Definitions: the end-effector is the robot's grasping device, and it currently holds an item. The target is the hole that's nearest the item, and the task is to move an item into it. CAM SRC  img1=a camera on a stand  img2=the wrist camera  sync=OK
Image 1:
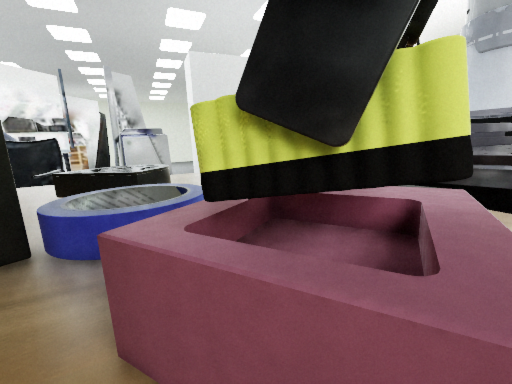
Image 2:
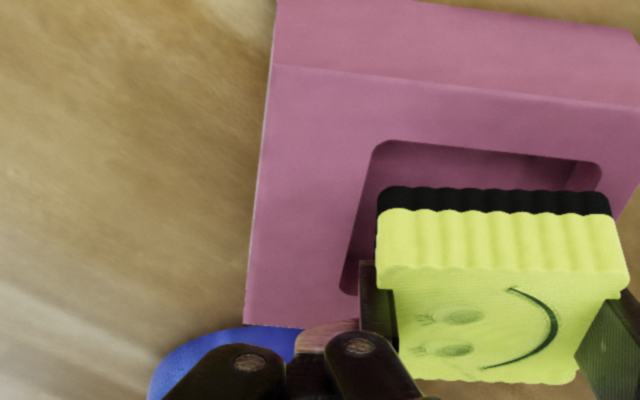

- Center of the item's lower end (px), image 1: (325, 180)
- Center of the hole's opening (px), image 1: (314, 212)
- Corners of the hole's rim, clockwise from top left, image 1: (175, 229), (271, 190), (421, 199), (444, 282)
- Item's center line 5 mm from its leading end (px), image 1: (323, 162)
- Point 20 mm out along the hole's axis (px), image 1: (314, 144)
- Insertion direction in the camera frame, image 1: [0.04, 0.98, 0.20]
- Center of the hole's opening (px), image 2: (460, 234)
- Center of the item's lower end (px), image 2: (476, 255)
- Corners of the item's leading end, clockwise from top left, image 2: (377, 183), (613, 189), (557, 312), (369, 306)
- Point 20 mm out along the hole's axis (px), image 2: (473, 295)
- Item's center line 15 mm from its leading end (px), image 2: (482, 308)
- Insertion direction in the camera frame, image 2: [-0.01, -0.68, 0.73]
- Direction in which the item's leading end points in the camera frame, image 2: [0.05, -0.76, 0.64]
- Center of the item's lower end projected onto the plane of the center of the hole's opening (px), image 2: (470, 225)
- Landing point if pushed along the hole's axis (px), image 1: (324, 215)
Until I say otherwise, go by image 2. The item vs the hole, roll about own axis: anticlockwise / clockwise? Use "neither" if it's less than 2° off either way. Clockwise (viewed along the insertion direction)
Anticlockwise
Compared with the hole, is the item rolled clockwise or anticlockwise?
Anticlockwise
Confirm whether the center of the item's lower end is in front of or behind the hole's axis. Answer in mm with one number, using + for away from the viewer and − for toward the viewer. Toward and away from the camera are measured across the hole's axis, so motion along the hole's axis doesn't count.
-2.5
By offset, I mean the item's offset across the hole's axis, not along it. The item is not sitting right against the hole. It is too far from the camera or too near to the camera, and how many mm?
Too near to the camera, by 2.5 mm.
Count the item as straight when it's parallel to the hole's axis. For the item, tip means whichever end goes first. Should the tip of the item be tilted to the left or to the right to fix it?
The tip should be tilted to the left.
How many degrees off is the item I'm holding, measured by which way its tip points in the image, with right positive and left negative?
5°
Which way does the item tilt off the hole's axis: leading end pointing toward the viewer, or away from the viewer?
Toward
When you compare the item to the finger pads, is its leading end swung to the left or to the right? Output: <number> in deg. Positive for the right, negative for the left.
0
